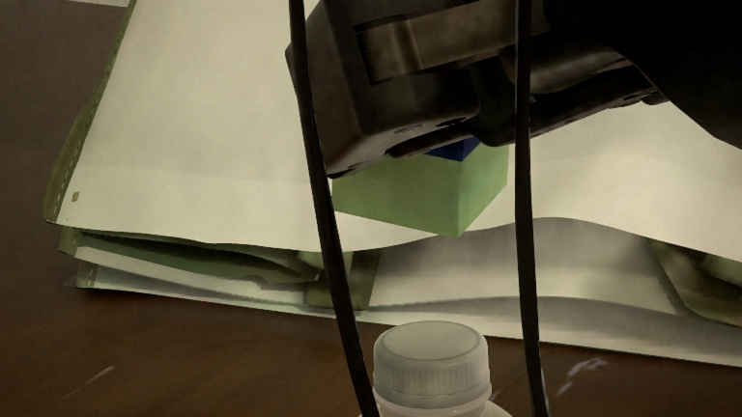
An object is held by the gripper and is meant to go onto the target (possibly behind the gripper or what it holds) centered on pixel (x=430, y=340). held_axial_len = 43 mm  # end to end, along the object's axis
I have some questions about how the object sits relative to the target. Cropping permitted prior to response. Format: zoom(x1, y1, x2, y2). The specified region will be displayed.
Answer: zoom(250, 87, 580, 417)
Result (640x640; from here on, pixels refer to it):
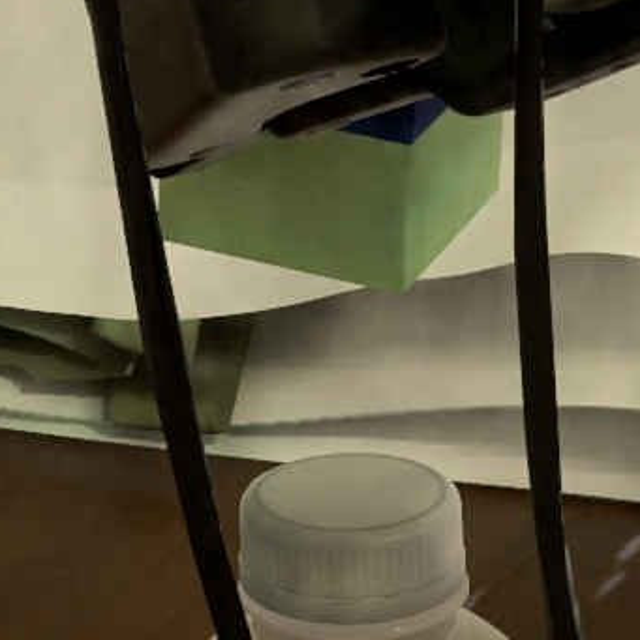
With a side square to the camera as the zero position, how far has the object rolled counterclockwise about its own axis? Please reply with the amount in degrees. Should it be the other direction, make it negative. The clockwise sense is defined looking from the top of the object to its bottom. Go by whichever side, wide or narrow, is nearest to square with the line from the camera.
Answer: -22
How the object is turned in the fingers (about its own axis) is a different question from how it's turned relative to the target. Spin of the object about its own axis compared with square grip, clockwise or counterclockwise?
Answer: Counterclockwise
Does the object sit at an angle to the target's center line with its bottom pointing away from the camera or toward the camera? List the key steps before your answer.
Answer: If it were straight, the object would be seen about 70° from end-on
It's seen about 64° from end-on
Its top leans 70 - 64 = 6° toward the camera, so its bottom points away from the camera
Final answer: Away
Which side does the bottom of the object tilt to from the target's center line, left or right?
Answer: Left
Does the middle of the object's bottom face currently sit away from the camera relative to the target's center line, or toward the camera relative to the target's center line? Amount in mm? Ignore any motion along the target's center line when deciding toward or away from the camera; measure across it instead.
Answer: Toward, 1.7 mm
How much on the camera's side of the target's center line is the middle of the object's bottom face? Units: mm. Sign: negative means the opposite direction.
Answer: 1.7
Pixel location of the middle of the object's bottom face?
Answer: (330, 215)
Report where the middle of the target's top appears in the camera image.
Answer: (349, 491)
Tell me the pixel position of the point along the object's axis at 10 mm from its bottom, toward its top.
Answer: (334, 140)
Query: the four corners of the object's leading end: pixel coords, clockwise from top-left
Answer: (156, 240), (263, 140), (499, 191), (403, 296)
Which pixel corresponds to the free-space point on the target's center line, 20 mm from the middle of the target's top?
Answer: (345, 342)
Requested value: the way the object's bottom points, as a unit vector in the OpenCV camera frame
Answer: [-0.03, 0.90, 0.44]
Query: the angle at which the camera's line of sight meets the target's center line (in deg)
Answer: 66 deg
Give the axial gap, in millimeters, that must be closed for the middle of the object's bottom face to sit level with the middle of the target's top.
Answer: 37.4 mm
